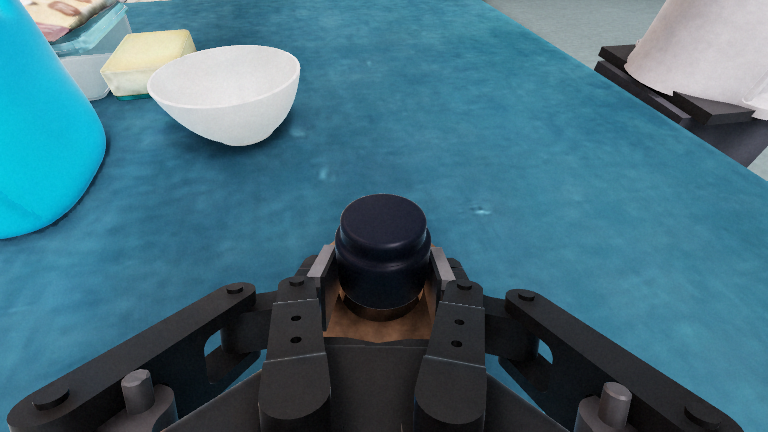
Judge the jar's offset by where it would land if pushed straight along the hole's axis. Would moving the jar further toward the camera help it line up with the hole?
No

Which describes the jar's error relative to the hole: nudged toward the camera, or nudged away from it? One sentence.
It's nudged toward the camera.

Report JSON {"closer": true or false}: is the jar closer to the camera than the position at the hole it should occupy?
{"closer": true}

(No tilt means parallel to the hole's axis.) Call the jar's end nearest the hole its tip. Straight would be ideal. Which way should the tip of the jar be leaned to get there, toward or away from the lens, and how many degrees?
Away from the lens, 7.7°
